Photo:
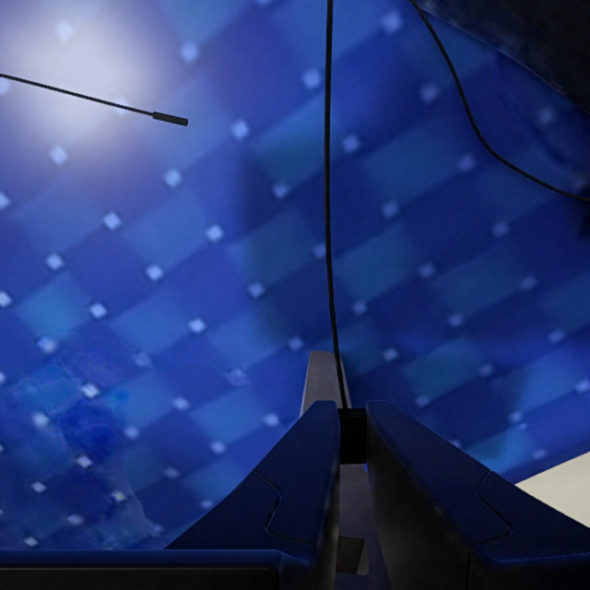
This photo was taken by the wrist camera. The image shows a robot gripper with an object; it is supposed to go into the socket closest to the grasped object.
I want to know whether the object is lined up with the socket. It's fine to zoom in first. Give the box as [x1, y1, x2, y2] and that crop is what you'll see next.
[110, 240, 460, 590]
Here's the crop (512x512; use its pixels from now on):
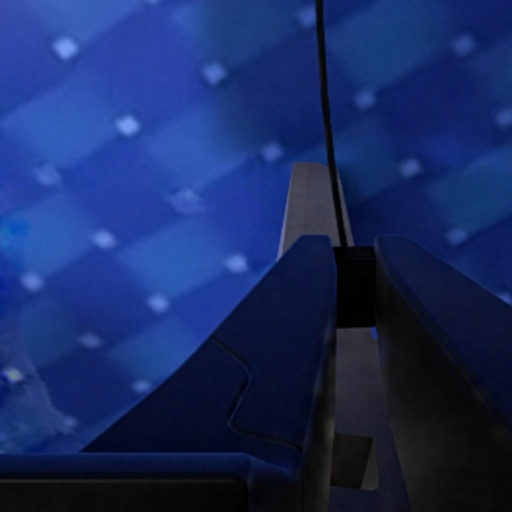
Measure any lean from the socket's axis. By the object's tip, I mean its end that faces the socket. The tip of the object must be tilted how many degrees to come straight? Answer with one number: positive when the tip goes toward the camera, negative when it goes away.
-3°
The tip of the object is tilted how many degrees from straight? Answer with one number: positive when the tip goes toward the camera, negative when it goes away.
+3°
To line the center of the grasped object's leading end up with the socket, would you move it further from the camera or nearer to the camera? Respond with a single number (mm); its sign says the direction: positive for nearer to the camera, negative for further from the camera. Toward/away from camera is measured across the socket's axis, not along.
8.6
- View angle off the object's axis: 53°
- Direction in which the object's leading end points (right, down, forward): [0.02, 0.94, 0.33]
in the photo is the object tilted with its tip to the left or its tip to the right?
right
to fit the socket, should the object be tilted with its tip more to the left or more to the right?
left
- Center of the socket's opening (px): (329, 458)
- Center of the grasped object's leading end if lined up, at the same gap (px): (350, 369)
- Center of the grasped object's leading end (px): (351, 322)
